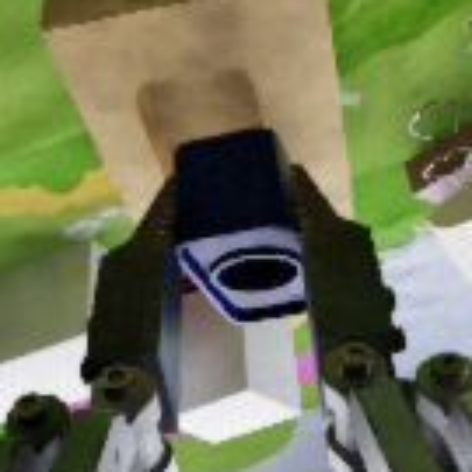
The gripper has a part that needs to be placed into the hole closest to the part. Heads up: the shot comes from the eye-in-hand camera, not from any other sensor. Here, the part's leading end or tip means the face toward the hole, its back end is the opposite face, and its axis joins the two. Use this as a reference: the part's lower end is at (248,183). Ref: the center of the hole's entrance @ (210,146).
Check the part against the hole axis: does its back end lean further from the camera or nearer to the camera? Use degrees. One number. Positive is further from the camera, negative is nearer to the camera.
6
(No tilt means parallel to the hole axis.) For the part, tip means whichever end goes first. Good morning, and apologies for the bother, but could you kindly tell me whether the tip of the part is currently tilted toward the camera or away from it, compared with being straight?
Toward
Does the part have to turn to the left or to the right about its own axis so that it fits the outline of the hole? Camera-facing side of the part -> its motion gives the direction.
right
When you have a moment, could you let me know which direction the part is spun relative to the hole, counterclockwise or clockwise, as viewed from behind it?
Counterclockwise
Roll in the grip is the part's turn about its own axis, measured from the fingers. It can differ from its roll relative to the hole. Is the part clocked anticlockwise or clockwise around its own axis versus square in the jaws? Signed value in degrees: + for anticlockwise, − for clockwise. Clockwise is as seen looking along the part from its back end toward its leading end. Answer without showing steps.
11
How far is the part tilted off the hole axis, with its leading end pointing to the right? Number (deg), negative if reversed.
1
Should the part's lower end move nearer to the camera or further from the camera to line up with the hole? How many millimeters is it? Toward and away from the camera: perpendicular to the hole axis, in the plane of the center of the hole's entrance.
0.1 mm further
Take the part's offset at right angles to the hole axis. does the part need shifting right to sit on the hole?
no
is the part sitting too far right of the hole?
yes
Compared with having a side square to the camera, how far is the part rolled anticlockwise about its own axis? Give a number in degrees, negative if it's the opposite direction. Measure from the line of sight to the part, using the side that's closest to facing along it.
13
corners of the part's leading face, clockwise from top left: (166,141), (274,117), (318,217), (228,235)
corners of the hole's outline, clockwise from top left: (127,86), (249,63), (281,197), (179,214)
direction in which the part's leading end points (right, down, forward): [-0.06, -0.80, 0.59]
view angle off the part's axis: 59°
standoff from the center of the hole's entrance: 11.8 mm
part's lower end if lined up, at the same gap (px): (213,186)
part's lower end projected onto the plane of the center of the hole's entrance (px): (244,143)
